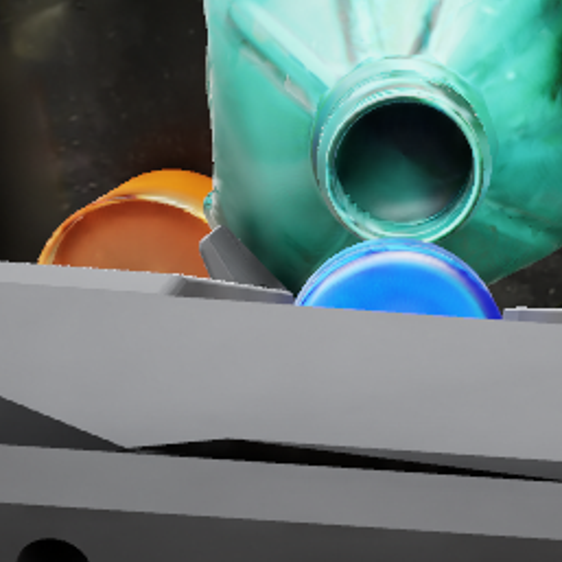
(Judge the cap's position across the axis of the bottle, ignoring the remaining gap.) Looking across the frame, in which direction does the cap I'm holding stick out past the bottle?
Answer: To the left.

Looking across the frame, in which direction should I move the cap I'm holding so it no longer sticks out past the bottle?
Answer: To the right.

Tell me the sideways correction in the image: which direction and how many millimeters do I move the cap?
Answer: Right, 2.8 mm

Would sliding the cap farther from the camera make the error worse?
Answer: Yes

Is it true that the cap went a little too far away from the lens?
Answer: Yes

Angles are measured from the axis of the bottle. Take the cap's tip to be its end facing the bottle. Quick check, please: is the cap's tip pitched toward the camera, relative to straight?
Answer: No

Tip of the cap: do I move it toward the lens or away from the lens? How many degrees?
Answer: Toward the lens, 17°
